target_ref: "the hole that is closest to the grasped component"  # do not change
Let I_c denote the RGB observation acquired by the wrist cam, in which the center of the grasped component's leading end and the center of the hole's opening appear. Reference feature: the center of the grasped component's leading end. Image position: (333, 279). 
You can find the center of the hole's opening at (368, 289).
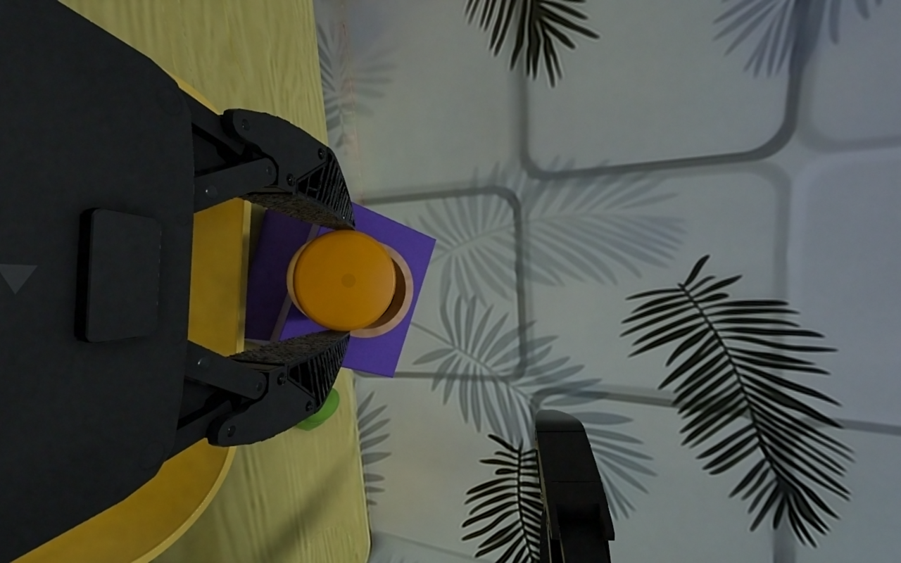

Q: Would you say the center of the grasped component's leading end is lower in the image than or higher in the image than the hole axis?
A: higher
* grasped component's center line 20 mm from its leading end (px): (341, 280)
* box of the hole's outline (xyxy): [327, 249, 405, 329]
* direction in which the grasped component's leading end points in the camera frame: [-0.50, -0.02, 0.87]
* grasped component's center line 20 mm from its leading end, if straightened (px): (341, 280)
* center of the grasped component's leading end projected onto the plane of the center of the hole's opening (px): (327, 278)
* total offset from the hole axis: 29 mm
